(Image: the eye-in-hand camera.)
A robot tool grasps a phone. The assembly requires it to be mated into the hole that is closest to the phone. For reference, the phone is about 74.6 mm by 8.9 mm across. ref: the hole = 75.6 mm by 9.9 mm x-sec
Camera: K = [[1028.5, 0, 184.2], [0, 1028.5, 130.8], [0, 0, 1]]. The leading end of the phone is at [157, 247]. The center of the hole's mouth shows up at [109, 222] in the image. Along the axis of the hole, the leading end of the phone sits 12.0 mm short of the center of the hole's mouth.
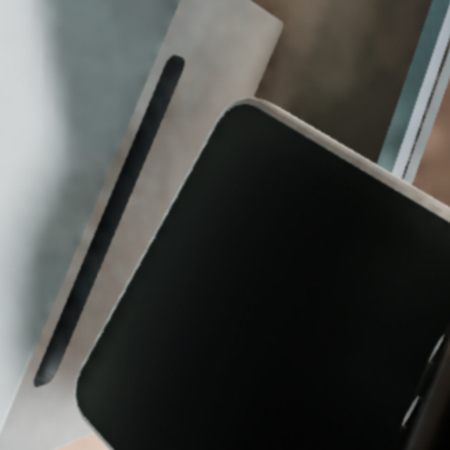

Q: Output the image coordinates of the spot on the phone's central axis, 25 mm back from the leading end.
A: [234, 310]
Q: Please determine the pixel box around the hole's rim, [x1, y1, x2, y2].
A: [33, 54, 184, 384]
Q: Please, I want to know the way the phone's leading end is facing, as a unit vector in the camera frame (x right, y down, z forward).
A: [-0.60, -0.40, 0.69]
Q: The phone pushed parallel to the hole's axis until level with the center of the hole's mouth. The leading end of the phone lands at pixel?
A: [109, 222]
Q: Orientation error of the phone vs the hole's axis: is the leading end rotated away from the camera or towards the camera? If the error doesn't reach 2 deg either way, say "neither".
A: Away
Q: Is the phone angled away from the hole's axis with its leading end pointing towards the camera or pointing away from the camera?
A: Away
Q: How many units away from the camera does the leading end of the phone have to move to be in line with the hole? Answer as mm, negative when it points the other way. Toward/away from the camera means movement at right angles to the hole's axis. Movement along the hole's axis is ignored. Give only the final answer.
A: -0.1
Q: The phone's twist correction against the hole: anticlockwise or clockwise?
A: The twist correction is anticlockwise.
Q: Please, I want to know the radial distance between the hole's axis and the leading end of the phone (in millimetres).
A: 0.1
